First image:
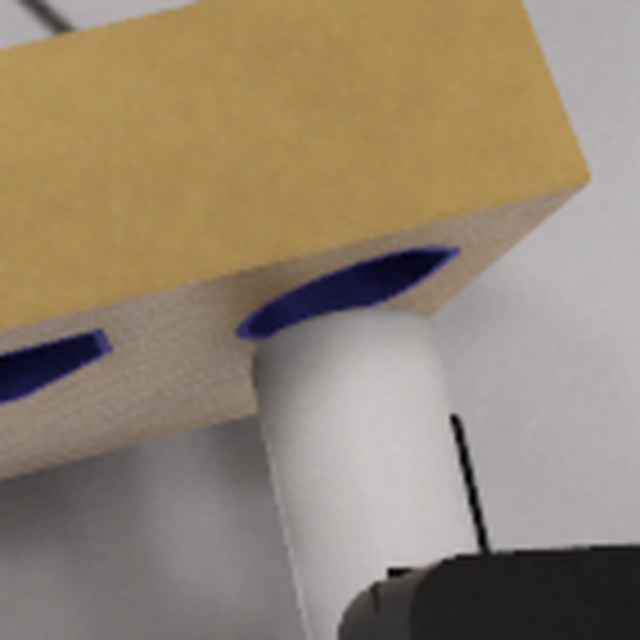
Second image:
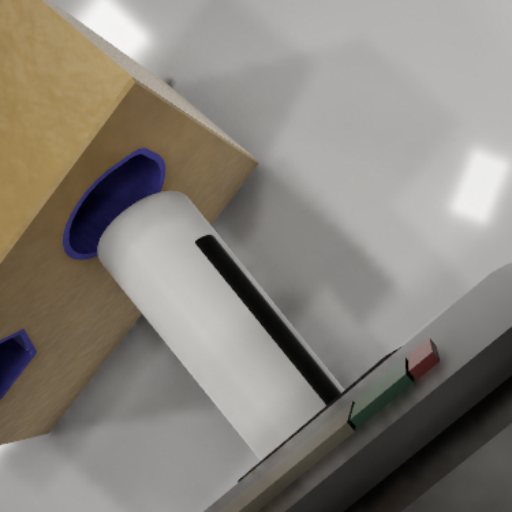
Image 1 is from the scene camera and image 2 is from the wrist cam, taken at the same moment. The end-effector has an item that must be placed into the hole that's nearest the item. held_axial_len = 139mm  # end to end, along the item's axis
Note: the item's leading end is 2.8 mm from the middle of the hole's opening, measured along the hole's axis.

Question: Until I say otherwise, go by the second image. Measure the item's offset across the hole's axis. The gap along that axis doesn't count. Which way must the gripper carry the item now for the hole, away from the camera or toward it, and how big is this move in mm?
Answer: Toward the camera, 4 mm.
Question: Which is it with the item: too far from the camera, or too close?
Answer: Too far from the camera, 4 mm.
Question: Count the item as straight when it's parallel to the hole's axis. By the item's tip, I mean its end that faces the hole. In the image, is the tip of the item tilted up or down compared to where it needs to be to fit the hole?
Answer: up
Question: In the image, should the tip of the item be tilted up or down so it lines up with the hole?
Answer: down
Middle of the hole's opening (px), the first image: (348, 291)
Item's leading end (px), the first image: (338, 334)
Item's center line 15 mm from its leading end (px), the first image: (372, 489)
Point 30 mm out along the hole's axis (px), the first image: (466, 597)
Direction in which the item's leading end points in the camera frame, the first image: [-0.18, -0.93, 0.31]
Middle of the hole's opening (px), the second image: (117, 205)
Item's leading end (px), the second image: (139, 222)
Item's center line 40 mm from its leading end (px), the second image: (297, 418)
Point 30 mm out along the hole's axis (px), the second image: (264, 330)
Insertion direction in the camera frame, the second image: [-0.76, -0.65, 0.03]
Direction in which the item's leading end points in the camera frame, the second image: [-0.63, -0.77, 0.03]
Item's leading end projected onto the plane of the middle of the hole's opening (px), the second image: (125, 210)
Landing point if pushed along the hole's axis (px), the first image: (327, 306)
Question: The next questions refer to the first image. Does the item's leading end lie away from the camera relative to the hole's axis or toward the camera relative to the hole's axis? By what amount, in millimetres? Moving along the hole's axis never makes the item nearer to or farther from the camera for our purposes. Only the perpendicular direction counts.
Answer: Away, 3 mm
